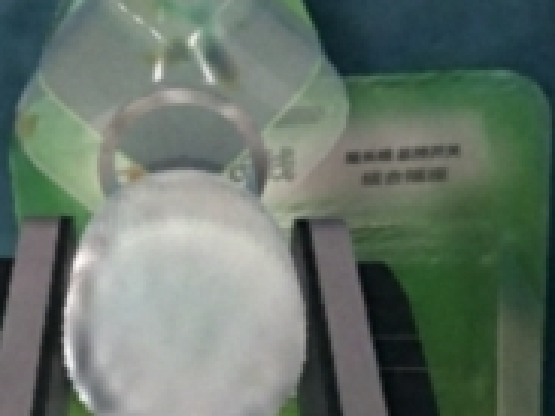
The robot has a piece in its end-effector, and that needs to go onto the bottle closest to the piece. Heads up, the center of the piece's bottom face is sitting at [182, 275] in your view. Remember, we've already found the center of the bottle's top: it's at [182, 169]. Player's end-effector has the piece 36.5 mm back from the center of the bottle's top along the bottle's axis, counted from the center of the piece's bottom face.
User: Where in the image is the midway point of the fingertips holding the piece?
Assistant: [184, 294]

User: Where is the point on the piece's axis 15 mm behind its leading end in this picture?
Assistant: [184, 330]

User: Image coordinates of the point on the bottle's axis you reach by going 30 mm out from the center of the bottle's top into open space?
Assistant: [185, 267]

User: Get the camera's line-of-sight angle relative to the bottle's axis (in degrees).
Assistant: 28.9°

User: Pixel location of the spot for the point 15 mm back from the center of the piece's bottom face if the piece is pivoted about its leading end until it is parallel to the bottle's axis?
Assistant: [184, 346]

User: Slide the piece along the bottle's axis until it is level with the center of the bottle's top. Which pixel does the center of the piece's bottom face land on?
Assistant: [180, 153]

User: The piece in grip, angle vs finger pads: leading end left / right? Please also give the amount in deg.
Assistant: Left, 0.2°

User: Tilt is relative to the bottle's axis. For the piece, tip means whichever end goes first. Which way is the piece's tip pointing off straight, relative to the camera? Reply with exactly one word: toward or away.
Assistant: away

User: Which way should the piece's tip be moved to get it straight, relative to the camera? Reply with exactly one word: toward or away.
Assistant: toward

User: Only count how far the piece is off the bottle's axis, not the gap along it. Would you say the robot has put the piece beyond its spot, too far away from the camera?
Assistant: No
